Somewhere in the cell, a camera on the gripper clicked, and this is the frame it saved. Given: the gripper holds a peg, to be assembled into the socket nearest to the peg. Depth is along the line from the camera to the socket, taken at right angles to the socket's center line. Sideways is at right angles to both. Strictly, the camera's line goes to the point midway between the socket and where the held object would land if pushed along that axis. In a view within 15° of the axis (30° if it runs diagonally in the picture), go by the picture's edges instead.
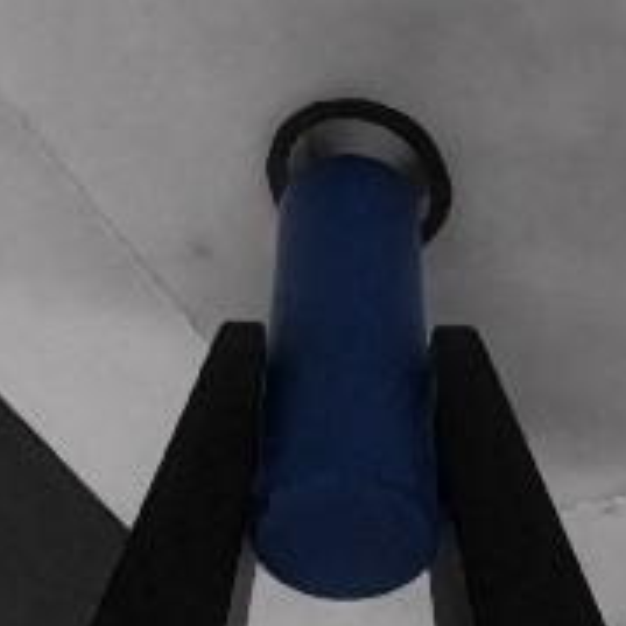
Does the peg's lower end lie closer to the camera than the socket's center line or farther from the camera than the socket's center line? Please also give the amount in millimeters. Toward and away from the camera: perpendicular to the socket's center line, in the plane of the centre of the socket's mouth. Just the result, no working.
Farther, 2 mm
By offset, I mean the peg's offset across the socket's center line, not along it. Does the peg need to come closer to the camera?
Yes.
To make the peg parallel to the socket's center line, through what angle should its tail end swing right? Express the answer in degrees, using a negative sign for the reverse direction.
-13
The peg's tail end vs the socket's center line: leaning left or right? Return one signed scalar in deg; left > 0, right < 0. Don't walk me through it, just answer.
-13
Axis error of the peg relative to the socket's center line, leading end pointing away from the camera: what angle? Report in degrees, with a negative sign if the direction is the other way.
6
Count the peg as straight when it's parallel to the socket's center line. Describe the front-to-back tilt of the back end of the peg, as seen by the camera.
Leaning toward the camera
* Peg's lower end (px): x=349, y=212
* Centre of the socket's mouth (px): x=357, y=184
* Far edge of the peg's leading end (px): x=325, y=266
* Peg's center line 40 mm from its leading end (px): x=346, y=461
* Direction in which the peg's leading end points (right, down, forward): [0.00, -0.64, 0.77]
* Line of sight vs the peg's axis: 34°
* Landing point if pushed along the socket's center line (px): x=356, y=196
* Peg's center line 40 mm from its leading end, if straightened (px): x=237, y=456
